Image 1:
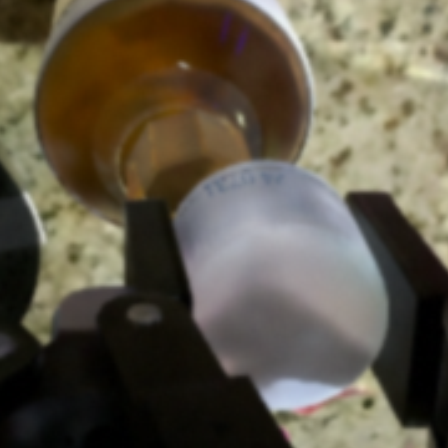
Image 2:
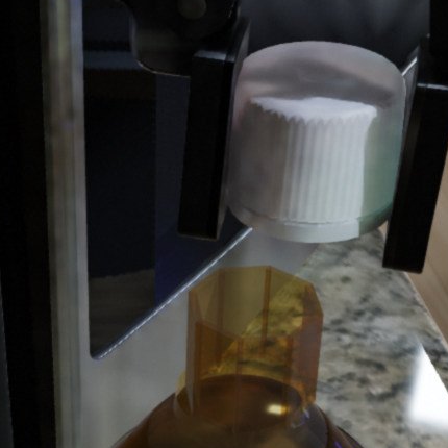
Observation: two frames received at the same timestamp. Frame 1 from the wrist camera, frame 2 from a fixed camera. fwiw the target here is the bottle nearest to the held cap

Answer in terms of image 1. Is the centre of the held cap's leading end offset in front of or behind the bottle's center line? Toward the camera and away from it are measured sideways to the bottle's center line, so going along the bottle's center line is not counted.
in front
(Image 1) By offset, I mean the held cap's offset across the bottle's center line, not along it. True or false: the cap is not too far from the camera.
True
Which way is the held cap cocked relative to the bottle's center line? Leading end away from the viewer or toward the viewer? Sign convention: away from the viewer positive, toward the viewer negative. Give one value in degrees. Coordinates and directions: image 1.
1.0
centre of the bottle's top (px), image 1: (198, 214)
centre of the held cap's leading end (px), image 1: (261, 247)
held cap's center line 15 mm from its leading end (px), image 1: (272, 292)
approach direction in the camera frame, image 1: [0.03, -0.37, 0.93]
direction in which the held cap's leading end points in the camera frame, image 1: [0.04, -0.36, 0.93]
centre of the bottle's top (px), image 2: (255, 301)
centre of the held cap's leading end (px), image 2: (309, 198)
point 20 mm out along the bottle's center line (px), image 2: (260, 211)
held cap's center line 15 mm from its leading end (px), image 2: (314, 124)
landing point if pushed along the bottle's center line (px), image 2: (302, 295)
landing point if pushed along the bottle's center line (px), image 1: (245, 194)
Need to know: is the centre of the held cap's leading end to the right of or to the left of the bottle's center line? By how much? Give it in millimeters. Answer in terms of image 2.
8.7 mm right
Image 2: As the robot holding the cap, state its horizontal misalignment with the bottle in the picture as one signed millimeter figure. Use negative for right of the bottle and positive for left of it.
-8.7 mm
